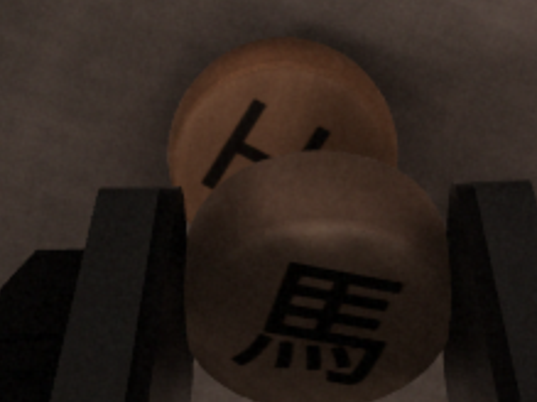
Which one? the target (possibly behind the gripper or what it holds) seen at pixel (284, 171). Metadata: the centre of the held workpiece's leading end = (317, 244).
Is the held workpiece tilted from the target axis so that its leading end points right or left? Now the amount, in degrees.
right, 1.2°
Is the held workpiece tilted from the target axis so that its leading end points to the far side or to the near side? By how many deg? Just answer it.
near side, 17.5°
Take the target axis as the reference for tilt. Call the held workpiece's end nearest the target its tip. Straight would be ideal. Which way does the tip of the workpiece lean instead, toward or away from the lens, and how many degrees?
Toward the lens, 17.5°
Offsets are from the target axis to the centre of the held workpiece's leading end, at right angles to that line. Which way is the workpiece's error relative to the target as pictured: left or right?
Right
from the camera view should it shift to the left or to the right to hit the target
to the left
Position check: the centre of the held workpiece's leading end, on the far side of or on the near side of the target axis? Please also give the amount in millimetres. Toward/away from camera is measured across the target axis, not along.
near side, 1 mm
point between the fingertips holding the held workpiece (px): (320, 315)
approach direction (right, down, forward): [-0.11, -0.34, 0.93]
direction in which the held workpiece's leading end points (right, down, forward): [-0.09, -0.61, 0.79]
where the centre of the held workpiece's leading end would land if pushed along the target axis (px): (312, 165)
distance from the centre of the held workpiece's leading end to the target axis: 3 mm
